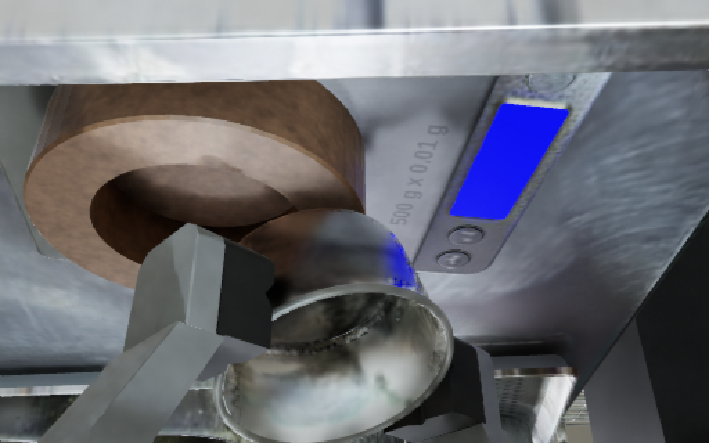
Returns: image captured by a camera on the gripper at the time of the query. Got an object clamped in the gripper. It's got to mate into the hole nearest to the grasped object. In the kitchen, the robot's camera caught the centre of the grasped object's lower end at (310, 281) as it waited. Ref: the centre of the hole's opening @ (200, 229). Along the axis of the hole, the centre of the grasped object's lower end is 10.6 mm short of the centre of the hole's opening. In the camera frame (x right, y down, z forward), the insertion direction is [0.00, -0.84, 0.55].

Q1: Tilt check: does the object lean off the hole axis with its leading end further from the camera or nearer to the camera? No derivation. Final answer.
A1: Further
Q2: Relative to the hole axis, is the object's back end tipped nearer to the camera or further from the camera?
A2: Nearer
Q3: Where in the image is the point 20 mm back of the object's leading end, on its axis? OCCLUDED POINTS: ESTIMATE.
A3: (333, 359)
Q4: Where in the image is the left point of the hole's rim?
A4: (90, 219)
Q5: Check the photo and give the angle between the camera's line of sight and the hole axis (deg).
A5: 58 deg
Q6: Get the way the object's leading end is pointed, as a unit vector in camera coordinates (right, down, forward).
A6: [-0.26, -0.63, 0.74]
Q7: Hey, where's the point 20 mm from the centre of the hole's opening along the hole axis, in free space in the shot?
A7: (187, 318)
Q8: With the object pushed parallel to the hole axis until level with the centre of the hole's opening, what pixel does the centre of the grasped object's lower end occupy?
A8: (311, 236)
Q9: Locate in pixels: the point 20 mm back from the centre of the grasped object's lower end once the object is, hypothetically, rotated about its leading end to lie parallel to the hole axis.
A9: (306, 378)
